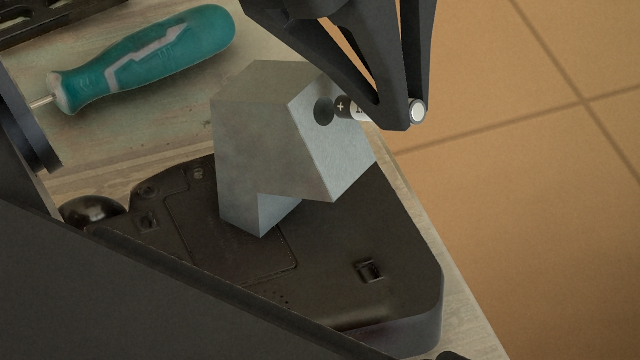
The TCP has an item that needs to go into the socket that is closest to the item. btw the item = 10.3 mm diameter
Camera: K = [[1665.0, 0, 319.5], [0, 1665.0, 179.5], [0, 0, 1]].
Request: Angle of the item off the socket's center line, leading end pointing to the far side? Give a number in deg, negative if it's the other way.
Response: -1
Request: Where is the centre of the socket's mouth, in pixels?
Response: (324, 111)
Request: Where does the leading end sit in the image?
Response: (339, 106)
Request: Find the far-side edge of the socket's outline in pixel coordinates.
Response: (334, 111)
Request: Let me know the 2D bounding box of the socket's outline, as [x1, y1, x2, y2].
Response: [313, 96, 334, 126]
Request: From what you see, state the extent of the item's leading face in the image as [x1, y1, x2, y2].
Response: [331, 94, 347, 118]
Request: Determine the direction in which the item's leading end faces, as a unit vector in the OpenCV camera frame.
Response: [-0.70, -0.08, 0.71]
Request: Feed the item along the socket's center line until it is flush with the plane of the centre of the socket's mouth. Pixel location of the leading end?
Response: (323, 105)
